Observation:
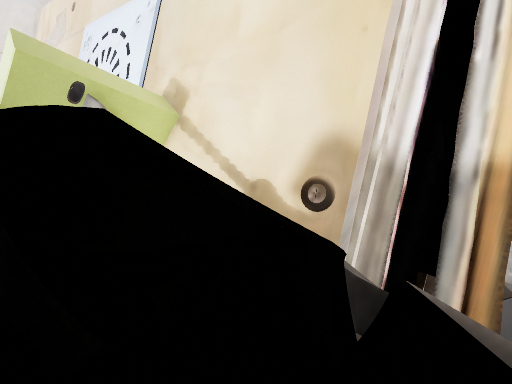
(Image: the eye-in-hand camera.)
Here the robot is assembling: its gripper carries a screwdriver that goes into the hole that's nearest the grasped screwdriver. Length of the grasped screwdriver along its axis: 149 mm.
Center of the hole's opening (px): (76, 92)
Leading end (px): (85, 100)
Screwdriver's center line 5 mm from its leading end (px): (90, 104)
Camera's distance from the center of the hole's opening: 15.5 cm
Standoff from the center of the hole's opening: 0.3 mm
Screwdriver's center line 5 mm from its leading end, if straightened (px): (87, 105)
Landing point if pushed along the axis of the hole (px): (85, 100)
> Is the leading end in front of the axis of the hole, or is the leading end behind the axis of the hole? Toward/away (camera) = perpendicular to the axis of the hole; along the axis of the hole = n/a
Behind
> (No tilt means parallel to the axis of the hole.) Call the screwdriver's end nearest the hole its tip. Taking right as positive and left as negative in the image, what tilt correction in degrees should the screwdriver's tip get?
14°
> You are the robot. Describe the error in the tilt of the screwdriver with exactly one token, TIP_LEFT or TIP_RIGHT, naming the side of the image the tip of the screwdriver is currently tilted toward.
TIP_LEFT
